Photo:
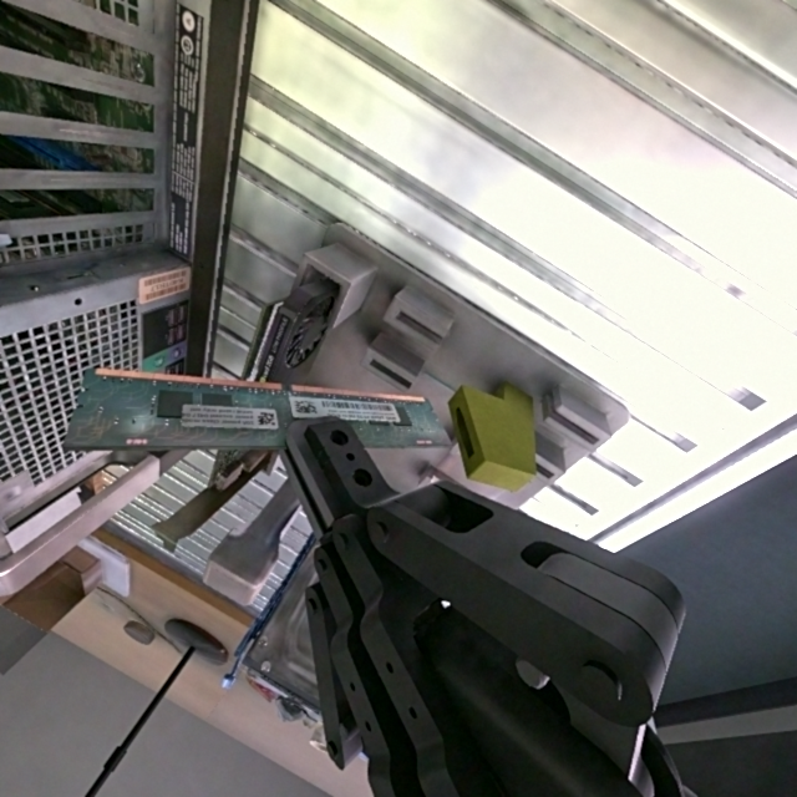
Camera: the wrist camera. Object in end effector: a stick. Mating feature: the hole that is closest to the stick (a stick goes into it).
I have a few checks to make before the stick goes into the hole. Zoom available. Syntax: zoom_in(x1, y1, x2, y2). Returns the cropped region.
zoom_in(180, 160, 540, 520)
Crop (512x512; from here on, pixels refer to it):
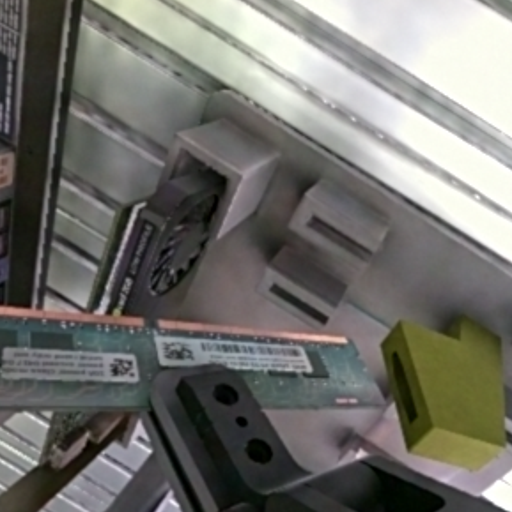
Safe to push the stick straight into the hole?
Not yet. Swing the stick's rear end 12 degrees up in the image and 13 degrees away from the camera, pivoting on its leading end. Then push it straight in.
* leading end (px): (368, 371)
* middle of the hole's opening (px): (402, 384)
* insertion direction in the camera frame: [0.89, 0.30, 0.35]
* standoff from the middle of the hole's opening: 15.1 mm
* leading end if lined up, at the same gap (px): (366, 373)
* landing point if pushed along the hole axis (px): (403, 383)
